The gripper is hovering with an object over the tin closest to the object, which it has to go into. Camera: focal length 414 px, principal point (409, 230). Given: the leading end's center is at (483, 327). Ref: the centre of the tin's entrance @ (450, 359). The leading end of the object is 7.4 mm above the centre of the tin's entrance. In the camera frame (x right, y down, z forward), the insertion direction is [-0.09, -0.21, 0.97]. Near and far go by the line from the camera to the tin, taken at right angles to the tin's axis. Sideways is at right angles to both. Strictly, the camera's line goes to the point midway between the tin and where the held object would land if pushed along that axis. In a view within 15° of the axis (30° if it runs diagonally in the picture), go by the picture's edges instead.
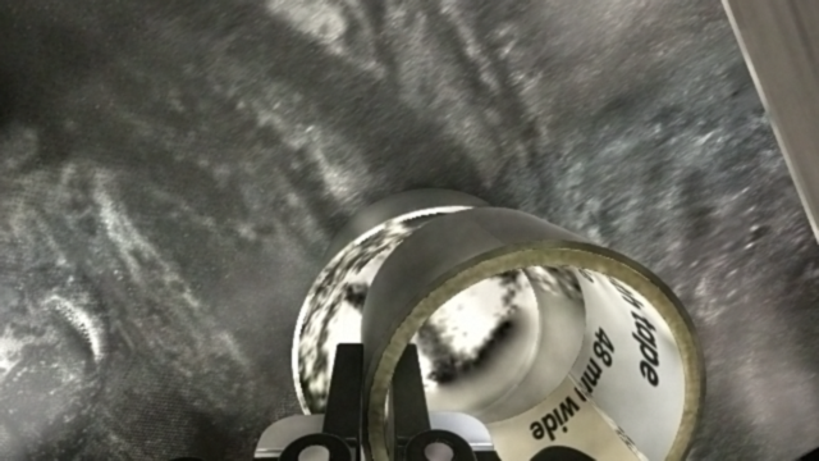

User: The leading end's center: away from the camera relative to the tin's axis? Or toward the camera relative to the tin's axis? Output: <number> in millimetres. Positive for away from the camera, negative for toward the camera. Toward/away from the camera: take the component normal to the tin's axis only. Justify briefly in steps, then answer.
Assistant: Leading end at (483, 327), tin at (450, 359)
Gap along the axis ≈ 7.4 mm
Pushed straight in, it lands at (478, 319)
Its miss has a component of 24.7 px toward the camera
Scale that way ≈ 2.4 px/mm
Offset = 24.7 / 2.4 = 10.3 mm
Final answer: -10.3
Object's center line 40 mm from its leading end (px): (525, 392)
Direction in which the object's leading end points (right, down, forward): [-0.10, -0.20, 0.98]
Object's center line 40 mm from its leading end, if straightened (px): (523, 394)
